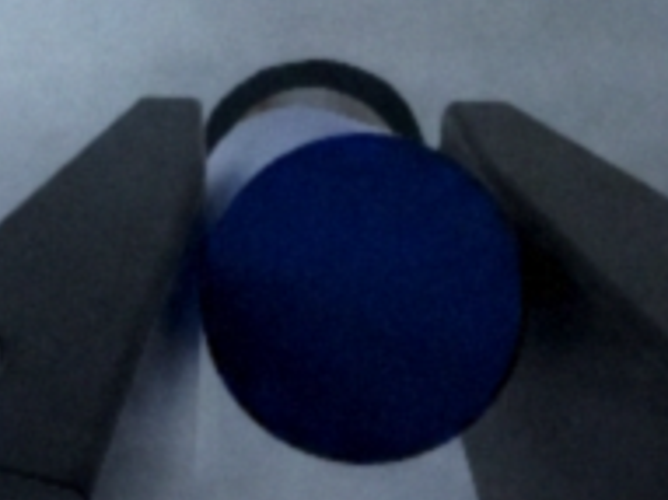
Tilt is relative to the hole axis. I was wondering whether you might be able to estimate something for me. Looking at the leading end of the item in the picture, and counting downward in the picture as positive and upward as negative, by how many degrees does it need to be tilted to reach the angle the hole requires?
-5°

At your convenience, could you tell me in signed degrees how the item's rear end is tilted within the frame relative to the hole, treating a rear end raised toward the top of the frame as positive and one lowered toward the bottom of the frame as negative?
+5°

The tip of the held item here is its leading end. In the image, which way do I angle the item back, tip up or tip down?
Tip up

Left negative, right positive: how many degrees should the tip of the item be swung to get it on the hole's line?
2°

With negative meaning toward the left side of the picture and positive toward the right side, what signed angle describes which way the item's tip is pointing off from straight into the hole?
-2°

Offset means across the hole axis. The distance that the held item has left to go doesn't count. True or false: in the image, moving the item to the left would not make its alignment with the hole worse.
False

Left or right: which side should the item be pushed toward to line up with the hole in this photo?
right

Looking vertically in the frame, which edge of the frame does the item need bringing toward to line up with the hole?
The bottom edge

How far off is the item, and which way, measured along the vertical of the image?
1.0 mm toward the top
